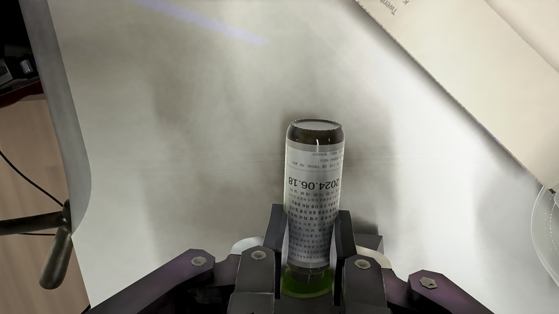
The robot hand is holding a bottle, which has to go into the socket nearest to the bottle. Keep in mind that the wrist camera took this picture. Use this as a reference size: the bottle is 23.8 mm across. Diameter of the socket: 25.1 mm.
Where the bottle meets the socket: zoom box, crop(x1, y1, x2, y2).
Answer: crop(140, 24, 430, 314)
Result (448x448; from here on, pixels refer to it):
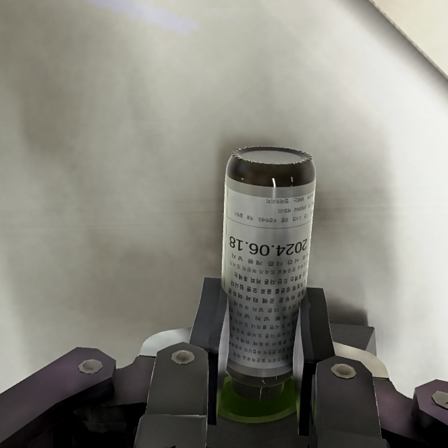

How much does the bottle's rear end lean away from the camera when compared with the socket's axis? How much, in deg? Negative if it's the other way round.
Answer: -7

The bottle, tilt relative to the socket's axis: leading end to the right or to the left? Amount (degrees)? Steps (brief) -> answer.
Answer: Leading end at [257, 383]
50 mm back along its center line: [266, 230]
If it were straight, that would be at [237, 225]
The difference has a component of 27.6 px to the right
At about 3.59 px/mm, that's 27.6 / 3.59 = 7.7 mm
Its rear end leans asin(7.7 / 50) = 9° that way, so its leading end points to the left
Final answer: Left, 9 degrees

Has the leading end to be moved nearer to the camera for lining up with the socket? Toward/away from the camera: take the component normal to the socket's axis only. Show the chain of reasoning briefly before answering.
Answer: Leading end at [257, 383], socket at [258, 392]
Gap along the axis ≈ 4.0 mm
Pushed straight in, it lands at [258, 395]
Its miss has a component of 2.8 px nearer to the camera
Scale that way ≈ 1.8 px/mm
Offset = 2.8 / 1.8 = 1.6 mm
Final answer: No
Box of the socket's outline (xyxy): [218, 371, 299, 417]
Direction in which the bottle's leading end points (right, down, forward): [-0.03, 0.95, 0.32]
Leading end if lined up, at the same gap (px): [257, 381]
